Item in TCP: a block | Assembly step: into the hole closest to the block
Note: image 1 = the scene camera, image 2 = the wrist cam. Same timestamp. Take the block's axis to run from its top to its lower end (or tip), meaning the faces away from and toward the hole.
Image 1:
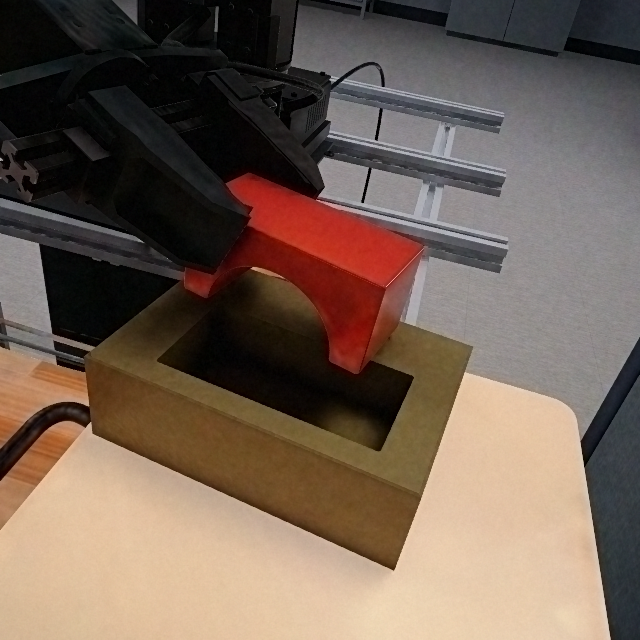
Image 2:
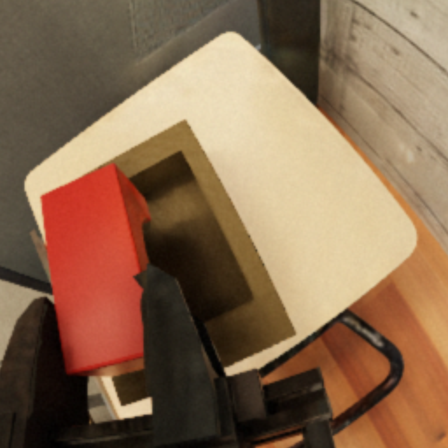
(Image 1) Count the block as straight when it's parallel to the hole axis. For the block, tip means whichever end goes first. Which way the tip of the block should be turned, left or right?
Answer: It should be turned to the right.
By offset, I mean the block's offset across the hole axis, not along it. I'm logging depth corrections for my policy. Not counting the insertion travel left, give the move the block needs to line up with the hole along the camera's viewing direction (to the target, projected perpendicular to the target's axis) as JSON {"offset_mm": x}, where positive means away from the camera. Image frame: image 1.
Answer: {"offset_mm": -24}
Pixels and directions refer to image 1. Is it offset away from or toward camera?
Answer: Away
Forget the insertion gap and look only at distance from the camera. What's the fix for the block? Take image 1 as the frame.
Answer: Move it toward the camera.
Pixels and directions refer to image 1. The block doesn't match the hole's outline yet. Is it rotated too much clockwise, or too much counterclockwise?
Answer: It's rotated too much clockwise.
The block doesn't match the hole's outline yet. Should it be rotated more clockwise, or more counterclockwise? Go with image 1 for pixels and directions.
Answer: It should be rotated more counterclockwise.
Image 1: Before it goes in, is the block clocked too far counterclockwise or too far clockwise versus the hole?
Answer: clockwise
